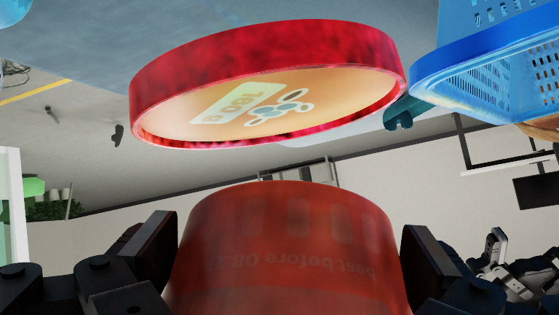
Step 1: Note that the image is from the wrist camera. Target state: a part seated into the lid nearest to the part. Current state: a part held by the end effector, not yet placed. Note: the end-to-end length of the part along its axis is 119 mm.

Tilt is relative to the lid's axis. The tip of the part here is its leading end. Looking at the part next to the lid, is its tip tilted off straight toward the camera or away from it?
Its tip is tilted off away from the camera.
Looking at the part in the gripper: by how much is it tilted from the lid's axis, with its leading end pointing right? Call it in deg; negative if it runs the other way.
11
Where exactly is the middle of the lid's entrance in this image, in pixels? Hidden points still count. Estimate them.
(270, 118)
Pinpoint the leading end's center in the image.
(289, 230)
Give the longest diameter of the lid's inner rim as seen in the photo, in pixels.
263
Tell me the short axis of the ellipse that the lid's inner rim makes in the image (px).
68
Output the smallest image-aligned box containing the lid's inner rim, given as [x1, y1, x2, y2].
[138, 68, 397, 149]
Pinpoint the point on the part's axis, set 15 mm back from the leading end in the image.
(287, 265)
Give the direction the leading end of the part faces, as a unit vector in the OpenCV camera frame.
[0.05, -0.82, 0.57]
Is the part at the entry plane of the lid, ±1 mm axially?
no
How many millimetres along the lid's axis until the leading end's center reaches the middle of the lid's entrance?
48.4 mm
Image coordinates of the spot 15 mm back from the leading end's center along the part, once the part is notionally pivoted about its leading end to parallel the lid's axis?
(295, 266)
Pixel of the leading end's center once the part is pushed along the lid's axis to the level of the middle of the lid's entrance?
(269, 119)
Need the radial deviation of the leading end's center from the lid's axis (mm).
0.8
